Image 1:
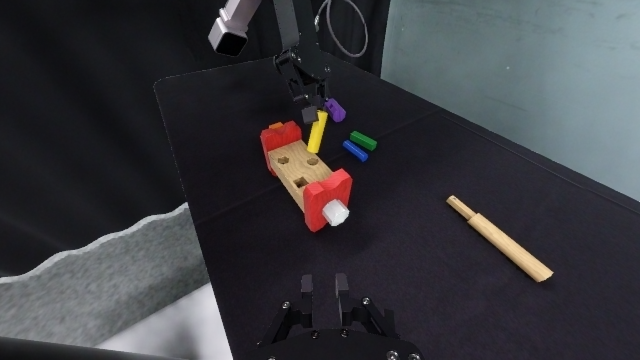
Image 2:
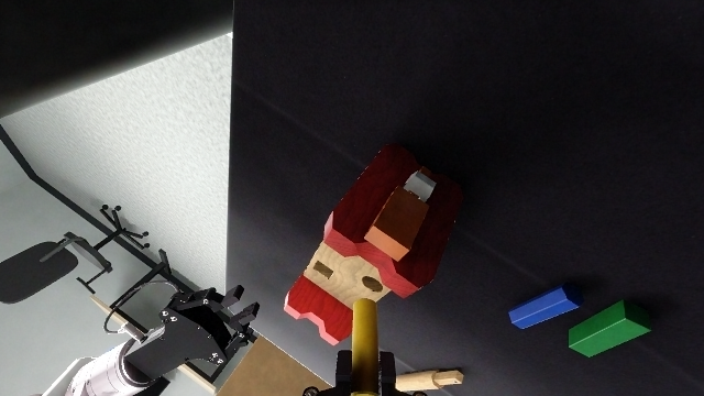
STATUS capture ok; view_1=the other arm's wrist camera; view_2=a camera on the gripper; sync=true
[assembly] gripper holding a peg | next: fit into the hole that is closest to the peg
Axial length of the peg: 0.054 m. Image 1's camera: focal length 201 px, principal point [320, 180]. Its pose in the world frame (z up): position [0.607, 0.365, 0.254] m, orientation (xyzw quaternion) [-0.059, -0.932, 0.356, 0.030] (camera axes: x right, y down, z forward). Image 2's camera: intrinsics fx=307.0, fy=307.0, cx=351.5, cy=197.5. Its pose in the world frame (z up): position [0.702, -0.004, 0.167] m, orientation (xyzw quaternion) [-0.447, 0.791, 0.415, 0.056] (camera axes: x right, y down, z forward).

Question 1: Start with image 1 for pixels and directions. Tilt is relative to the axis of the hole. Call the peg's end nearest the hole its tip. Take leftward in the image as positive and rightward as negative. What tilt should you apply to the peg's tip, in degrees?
-14°
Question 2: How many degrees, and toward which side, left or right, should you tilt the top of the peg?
14 degrees, left
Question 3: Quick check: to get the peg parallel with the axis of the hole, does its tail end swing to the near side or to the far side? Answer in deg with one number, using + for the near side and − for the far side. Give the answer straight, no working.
21
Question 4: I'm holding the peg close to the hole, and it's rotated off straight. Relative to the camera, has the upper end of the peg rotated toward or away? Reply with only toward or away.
away
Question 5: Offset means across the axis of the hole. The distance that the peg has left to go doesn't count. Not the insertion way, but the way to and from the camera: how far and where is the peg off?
3 mm too far from the camera
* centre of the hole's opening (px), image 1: [312, 161]
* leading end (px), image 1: [312, 151]
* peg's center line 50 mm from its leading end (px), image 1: [321, 114]
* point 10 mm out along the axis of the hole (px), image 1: [312, 156]
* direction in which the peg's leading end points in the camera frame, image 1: [-0.24, 0.87, 0.43]
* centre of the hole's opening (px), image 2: [372, 284]
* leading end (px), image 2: [365, 303]
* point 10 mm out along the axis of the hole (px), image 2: [366, 295]
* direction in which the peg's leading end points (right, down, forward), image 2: [0.04, -0.67, 0.74]
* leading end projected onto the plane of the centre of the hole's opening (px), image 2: [375, 284]
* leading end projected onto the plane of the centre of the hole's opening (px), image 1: [312, 160]
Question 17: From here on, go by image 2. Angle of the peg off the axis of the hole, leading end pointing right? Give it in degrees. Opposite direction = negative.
-24
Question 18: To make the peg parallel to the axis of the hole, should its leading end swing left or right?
right
